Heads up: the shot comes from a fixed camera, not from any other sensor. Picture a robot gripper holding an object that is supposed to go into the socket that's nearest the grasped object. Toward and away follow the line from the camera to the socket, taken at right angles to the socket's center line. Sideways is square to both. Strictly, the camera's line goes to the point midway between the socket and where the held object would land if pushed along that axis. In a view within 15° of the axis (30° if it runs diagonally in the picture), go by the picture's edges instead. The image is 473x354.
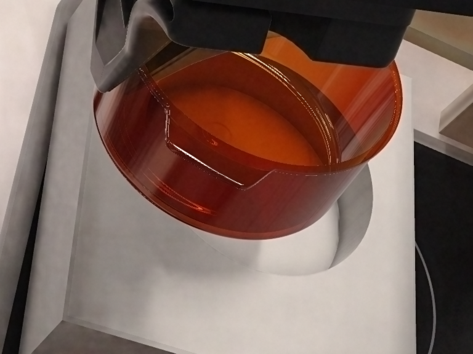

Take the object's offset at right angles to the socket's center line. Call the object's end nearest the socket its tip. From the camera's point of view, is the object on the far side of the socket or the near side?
The near side

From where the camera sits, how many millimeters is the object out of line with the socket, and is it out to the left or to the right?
15.3 mm, to the left

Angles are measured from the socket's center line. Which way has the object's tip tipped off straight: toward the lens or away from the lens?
Toward the lens, by 2°.

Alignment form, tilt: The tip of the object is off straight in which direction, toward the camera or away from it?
The tip is off straight by 2° toward the camera.

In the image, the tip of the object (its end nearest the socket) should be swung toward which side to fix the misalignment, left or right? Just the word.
left

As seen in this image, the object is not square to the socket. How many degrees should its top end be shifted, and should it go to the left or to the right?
8 degrees, to the right
